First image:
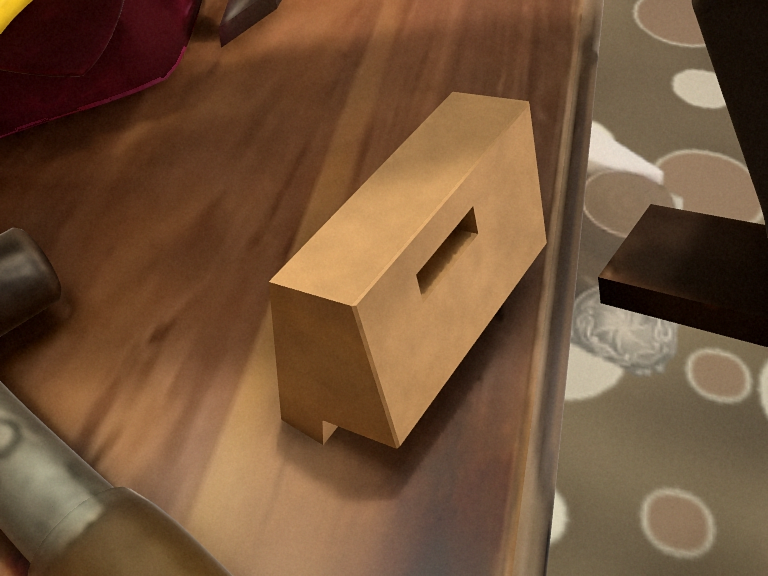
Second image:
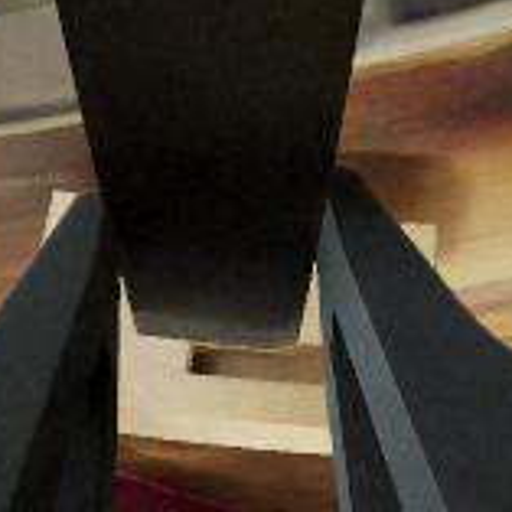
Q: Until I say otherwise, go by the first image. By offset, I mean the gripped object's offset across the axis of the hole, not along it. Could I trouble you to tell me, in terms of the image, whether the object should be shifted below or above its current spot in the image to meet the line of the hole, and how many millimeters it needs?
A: Below, 7.2 mm
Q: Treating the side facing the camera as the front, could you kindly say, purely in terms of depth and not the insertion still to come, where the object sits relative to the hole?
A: In front of it
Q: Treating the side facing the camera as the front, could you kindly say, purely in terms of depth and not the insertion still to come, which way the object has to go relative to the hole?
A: Toward the back
